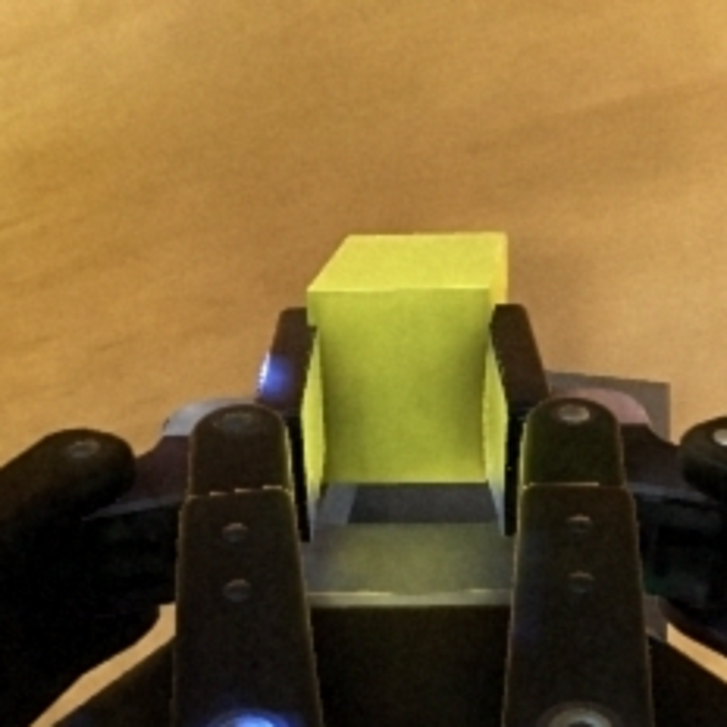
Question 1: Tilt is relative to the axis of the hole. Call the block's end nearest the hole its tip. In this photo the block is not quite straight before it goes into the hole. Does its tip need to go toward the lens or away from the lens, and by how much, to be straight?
Away from the lens, 18°
